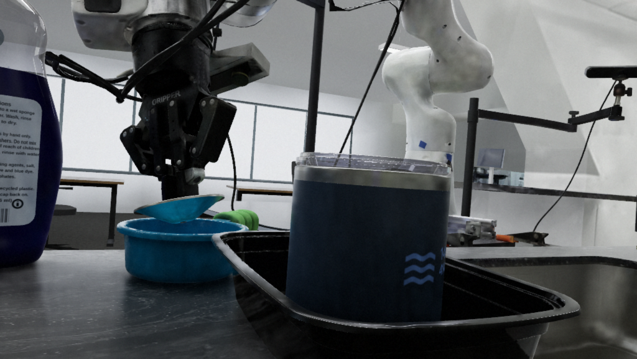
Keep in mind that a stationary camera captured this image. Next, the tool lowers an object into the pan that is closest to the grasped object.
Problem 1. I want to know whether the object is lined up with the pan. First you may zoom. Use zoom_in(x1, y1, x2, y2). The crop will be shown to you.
zoom_in(60, 130, 280, 350)
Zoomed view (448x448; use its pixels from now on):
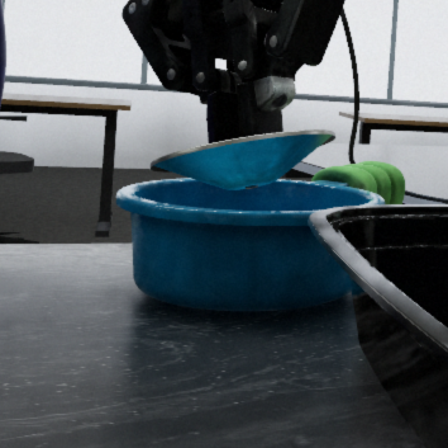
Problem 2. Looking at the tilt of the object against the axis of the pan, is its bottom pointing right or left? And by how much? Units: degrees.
13° right
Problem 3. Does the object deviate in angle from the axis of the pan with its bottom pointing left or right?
Right
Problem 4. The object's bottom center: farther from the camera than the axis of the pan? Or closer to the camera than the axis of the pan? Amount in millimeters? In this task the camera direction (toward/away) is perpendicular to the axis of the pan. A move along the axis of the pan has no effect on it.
Can't tell exactly from this view: somewhere between 11.0 mm closer and 8.0 mm farther. A closer look or another angle would help.
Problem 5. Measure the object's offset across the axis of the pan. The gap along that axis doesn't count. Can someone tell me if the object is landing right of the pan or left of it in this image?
It's landing left of it.
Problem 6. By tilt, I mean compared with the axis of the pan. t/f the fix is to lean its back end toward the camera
true
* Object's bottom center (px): (252, 187)
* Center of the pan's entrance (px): (257, 193)
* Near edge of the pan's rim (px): (256, 210)
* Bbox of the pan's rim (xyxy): [134, 178, 371, 211]
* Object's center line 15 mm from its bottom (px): (246, 156)
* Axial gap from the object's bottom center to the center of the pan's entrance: 2.8 mm
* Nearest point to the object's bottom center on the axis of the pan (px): (257, 187)
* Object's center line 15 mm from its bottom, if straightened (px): (254, 155)
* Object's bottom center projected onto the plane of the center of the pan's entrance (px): (251, 193)
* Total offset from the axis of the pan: 4.3 mm
